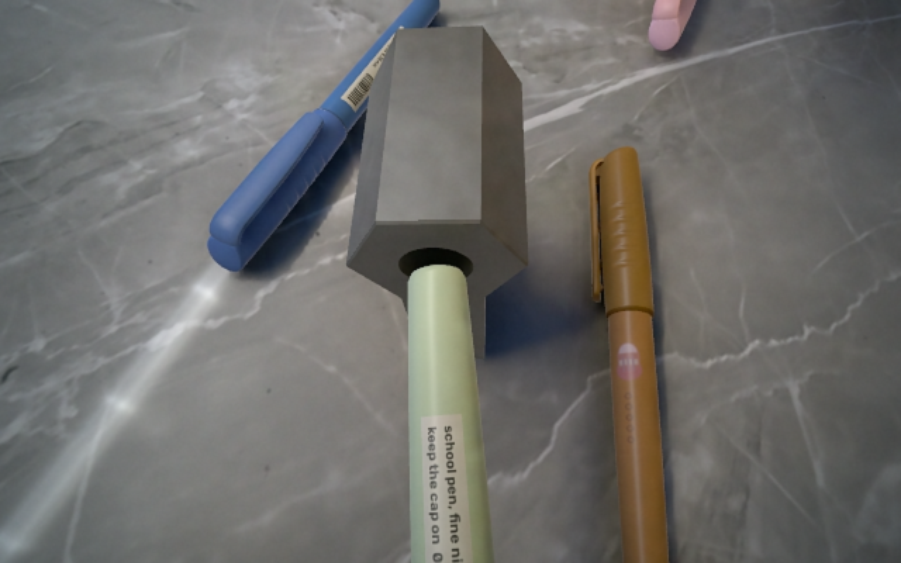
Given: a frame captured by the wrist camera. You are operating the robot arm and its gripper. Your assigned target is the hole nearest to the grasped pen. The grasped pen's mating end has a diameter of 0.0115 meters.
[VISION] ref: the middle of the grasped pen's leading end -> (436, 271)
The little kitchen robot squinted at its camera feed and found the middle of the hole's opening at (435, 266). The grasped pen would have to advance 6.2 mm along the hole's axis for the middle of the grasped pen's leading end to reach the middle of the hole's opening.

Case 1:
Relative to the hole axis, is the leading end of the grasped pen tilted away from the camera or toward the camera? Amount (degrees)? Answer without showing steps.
Toward, 5°
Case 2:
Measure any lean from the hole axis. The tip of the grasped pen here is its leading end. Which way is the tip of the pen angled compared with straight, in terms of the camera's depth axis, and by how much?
Toward the camera, 5°
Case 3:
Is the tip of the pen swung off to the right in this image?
No.
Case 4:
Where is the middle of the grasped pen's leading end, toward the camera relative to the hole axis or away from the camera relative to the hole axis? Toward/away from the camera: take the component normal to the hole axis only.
Toward
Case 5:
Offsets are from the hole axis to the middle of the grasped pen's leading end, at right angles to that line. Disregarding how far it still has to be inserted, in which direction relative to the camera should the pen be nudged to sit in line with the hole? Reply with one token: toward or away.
away
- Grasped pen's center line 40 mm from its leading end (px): (451, 533)
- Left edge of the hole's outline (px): (398, 264)
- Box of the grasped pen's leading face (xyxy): [408, 260, 464, 281]
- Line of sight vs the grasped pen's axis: 68°
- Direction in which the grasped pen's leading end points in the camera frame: [-0.06, -0.93, 0.36]
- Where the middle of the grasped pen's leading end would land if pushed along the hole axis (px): (438, 239)
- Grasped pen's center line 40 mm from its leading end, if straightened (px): (423, 534)
